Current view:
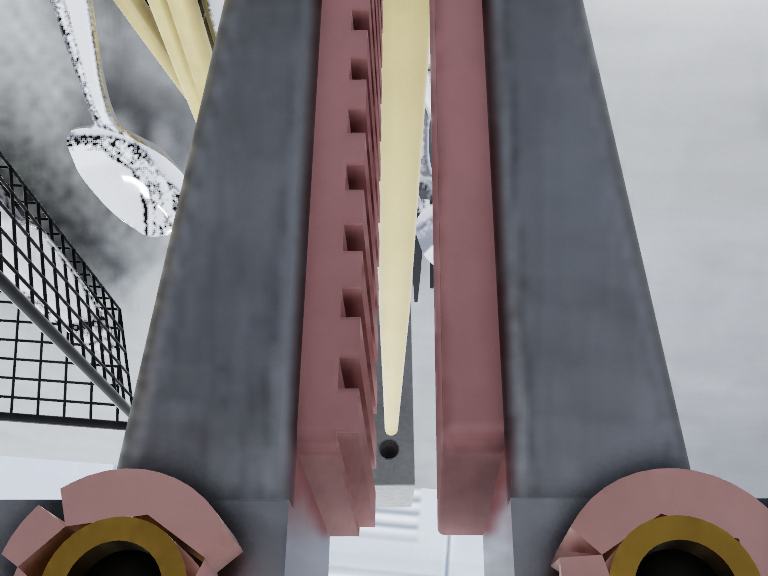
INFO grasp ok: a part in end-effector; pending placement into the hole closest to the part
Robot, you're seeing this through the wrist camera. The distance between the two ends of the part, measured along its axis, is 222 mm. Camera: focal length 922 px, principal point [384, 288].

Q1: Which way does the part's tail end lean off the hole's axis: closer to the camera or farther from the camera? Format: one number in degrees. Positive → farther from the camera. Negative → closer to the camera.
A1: -3.7
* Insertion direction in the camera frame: [-0.01, 0.43, 0.90]
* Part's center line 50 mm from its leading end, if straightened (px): [394, 373]
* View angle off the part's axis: 12.9°
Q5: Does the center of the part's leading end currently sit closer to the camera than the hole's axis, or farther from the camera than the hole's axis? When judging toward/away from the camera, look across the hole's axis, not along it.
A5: Farther
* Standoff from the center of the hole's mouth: 13.1 mm
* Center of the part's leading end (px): [391, 429]
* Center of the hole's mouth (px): [389, 449]
